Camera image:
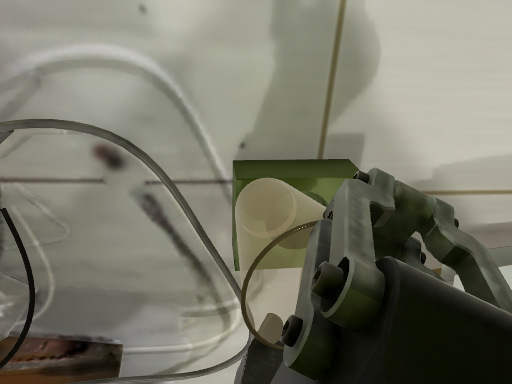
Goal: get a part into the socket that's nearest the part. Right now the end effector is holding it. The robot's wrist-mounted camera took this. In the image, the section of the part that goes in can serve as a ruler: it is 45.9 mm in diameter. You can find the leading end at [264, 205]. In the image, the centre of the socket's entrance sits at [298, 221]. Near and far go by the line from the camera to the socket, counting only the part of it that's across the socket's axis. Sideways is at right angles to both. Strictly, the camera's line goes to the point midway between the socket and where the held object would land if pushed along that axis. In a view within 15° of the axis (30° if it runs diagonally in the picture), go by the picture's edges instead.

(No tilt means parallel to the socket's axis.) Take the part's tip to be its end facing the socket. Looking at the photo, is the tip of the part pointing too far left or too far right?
It's pointing too far left.
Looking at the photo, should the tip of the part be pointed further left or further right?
It should be pointed further right.
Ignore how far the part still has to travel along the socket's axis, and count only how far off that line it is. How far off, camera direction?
25 mm too close to the camera.
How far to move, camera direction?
25 mm away from the camera.
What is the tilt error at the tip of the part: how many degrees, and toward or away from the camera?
3° away from the camera
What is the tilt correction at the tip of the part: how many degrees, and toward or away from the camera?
3° toward the camera
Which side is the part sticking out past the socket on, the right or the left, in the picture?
left
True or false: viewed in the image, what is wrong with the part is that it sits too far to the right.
False
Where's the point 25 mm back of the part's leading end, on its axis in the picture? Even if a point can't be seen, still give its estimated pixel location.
[275, 222]
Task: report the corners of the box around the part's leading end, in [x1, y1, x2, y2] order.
[235, 177, 293, 233]
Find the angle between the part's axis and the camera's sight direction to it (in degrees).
27
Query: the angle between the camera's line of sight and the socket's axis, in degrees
34
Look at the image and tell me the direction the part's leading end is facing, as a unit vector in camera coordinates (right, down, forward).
[-0.22, -0.35, 0.91]
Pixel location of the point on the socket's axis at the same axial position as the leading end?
[300, 225]
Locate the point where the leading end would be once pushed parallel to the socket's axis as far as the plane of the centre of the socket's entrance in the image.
[263, 202]
